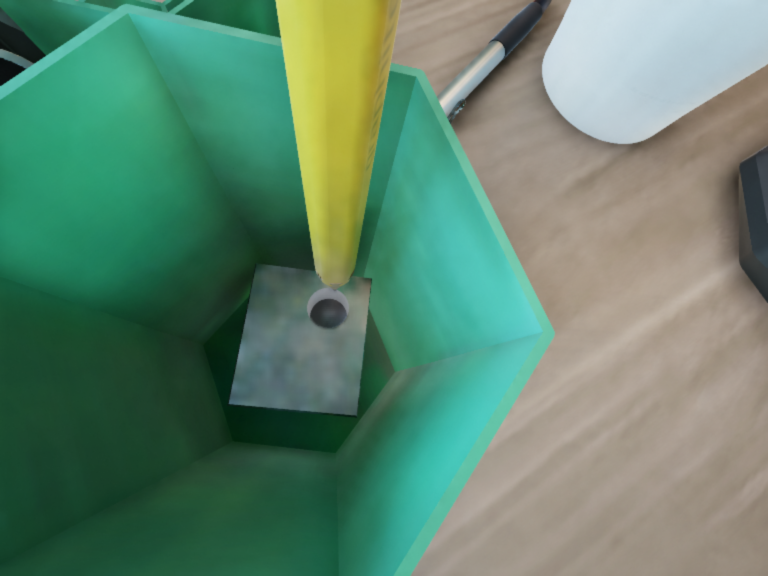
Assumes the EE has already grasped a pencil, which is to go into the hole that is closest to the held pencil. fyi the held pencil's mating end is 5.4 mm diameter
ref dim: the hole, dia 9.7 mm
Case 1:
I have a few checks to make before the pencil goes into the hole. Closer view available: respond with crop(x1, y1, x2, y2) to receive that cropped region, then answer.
crop(280, 230, 400, 350)
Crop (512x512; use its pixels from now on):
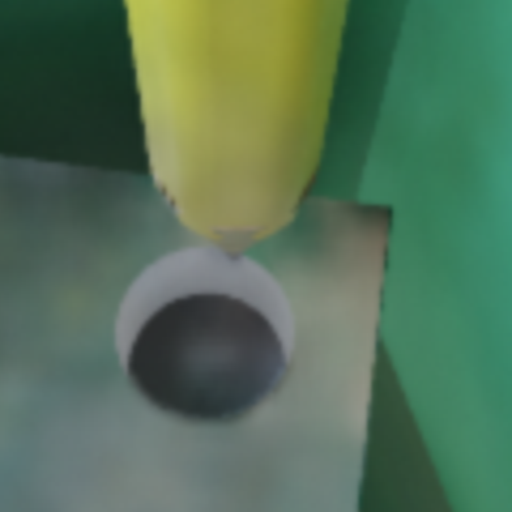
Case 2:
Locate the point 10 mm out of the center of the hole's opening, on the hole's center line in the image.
(203, 291)
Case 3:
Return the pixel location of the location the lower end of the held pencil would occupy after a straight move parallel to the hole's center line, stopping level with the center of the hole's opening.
(233, 265)
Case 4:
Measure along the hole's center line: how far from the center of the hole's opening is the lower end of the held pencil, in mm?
Can't tell exactly when looking along the axis: about 0 to 7 mm. A side view would settle it.
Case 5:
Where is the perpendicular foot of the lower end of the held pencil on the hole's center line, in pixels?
(205, 324)
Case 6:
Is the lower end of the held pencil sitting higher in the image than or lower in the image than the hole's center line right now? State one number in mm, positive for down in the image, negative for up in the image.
-3.8
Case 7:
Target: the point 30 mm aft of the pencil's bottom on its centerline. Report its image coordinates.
(237, 37)
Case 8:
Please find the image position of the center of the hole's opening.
(205, 332)
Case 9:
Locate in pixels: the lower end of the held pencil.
(233, 255)
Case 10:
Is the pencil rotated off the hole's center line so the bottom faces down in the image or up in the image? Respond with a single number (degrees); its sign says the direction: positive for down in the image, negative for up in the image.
0.9
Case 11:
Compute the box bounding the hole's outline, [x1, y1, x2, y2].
[115, 246, 294, 420]
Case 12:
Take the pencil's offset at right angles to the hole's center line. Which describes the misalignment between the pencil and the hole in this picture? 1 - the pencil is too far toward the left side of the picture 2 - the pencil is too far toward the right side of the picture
2
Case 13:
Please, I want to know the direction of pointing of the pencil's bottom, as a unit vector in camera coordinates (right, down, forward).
[-0.13, 0.27, 0.95]
